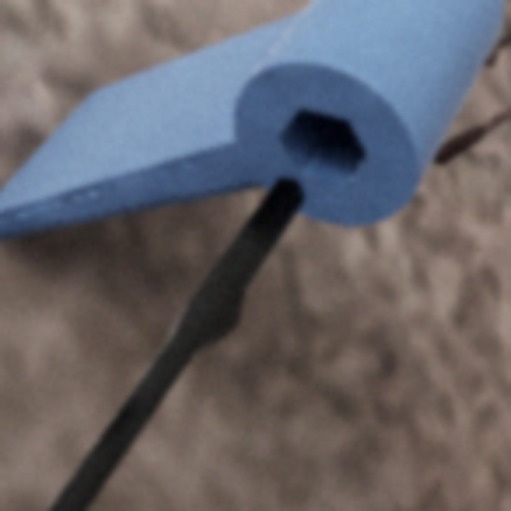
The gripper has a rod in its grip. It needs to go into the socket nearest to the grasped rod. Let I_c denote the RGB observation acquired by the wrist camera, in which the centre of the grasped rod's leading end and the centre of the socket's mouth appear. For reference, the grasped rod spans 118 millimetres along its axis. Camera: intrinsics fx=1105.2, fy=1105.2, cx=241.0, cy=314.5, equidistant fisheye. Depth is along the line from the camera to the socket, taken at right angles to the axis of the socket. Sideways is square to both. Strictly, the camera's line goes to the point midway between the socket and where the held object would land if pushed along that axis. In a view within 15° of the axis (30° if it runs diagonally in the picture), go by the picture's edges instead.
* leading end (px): (294, 187)
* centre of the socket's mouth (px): (323, 147)
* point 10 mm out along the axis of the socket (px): (282, 208)
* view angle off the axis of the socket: 43°
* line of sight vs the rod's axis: 42°
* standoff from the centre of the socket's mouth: 2.5 mm

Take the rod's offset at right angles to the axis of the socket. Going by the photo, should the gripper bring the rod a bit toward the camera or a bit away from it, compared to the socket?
A bit toward the camera, 4.5 mm.

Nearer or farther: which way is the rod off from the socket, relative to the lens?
Farther

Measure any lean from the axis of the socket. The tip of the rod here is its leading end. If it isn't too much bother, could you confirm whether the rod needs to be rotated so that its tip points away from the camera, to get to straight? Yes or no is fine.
No

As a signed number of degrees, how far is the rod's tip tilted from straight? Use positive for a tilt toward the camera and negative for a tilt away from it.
-4°
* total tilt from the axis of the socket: 4°
